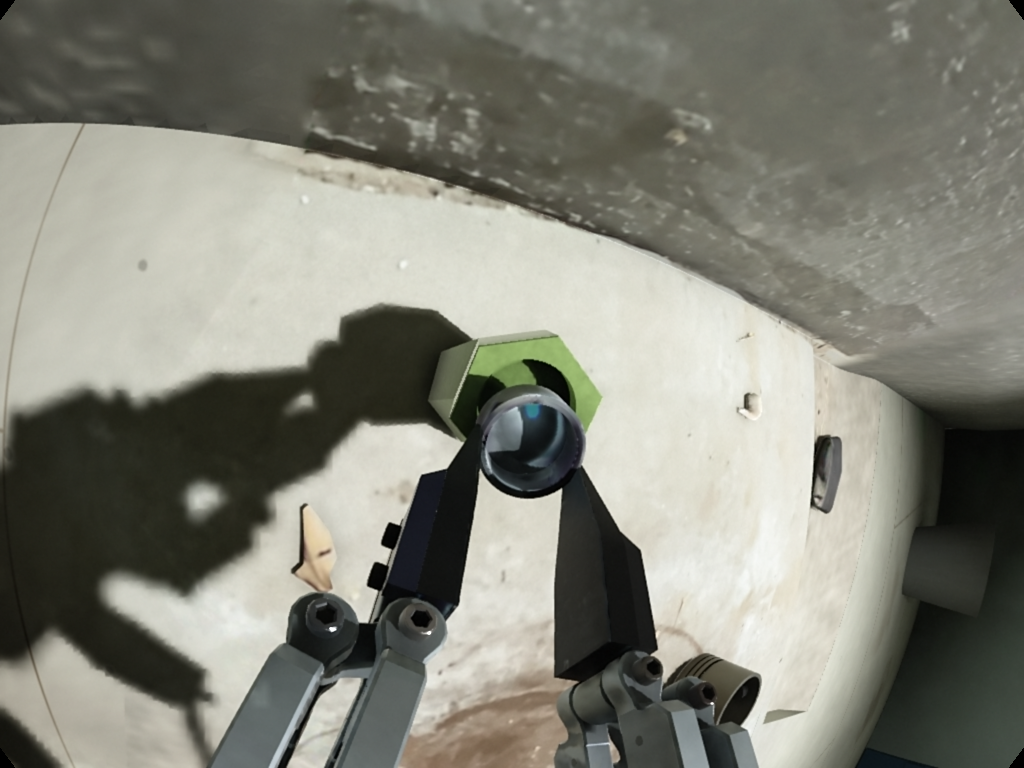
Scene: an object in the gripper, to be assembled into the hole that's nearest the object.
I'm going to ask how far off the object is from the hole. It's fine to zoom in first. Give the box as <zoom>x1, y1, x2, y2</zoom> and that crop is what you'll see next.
<zoom>420, 280, 670, 530</zoom>
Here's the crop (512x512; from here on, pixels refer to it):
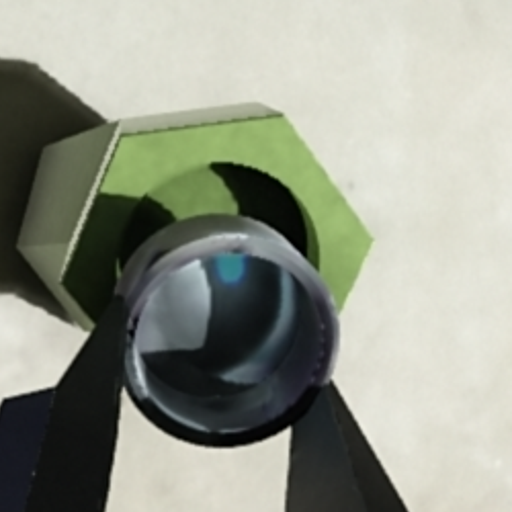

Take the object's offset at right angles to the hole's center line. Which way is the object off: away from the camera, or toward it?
away

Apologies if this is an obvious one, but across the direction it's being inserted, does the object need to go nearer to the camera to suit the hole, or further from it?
nearer

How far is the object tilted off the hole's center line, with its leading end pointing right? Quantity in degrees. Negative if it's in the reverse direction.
-2

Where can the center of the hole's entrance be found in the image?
(219, 263)

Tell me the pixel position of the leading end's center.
(213, 311)

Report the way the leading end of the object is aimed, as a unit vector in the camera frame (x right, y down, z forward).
[-0.10, -0.18, 0.98]

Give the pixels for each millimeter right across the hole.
6.7

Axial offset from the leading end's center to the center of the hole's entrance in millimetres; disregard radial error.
4 mm

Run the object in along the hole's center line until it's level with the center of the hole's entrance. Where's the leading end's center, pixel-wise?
(210, 303)

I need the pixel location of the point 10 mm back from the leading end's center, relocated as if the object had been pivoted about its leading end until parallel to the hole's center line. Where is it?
(220, 333)

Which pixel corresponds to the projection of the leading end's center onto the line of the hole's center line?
(222, 270)
